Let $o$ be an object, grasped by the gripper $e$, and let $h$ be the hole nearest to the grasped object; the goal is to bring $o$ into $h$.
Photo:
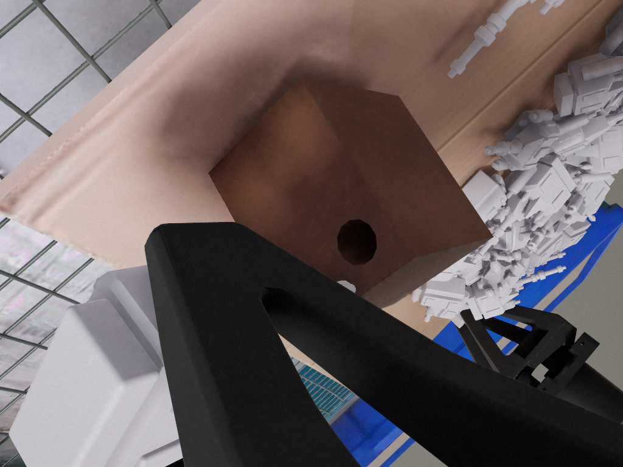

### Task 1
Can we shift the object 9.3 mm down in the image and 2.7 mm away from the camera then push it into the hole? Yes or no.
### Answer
No. That move goes the wrong way. Move the object 9.3 mm up in the image and 2.7 mm away from the camera. Then push it straight in.
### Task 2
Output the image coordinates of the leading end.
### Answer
(351, 289)
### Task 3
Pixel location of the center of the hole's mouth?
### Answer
(356, 242)
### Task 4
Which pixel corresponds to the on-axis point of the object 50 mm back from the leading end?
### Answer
(154, 347)
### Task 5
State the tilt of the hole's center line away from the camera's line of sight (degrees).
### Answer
32°
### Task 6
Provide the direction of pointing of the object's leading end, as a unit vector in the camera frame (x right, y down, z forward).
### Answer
[0.59, -0.09, 0.80]
